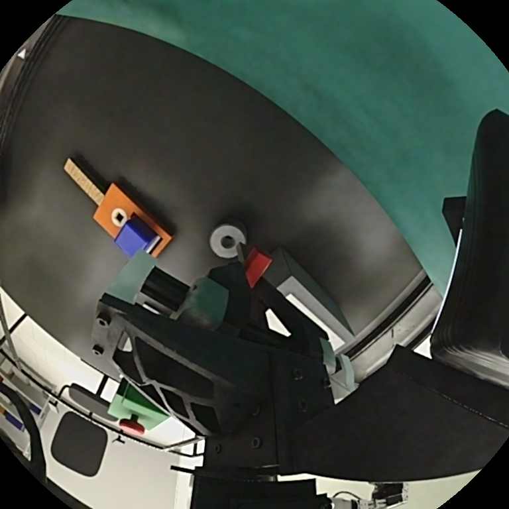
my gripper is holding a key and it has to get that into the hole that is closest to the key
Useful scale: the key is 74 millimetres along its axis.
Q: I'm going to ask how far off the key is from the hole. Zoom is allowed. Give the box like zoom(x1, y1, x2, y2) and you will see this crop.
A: zoom(190, 200, 290, 300)
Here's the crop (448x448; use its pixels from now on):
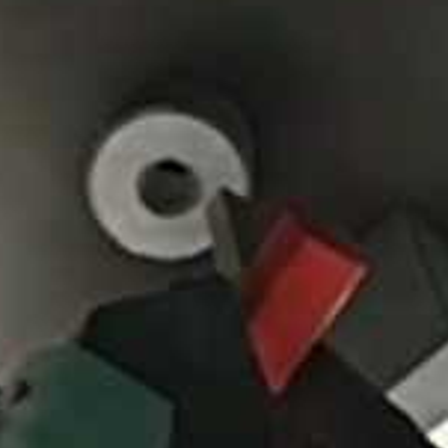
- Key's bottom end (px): [226, 205]
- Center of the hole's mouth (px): [168, 187]
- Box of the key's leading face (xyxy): [203, 184, 248, 226]
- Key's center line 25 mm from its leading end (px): [236, 245]
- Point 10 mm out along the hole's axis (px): [165, 202]
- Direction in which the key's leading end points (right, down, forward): [-0.15, -0.38, 0.91]
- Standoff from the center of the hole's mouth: 18.5 mm
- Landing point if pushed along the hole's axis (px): [226, 177]
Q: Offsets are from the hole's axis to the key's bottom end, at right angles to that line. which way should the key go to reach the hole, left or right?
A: left
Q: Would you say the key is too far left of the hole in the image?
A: No
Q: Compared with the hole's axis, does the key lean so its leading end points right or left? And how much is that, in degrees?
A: 6 deg left
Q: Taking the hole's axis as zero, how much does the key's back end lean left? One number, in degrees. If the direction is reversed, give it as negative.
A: -6
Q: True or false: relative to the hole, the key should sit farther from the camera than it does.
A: True
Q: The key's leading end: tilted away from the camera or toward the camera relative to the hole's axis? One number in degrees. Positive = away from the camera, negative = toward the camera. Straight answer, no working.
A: 3
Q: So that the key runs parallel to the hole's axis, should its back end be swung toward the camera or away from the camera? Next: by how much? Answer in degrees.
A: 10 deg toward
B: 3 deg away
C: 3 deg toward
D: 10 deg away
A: B
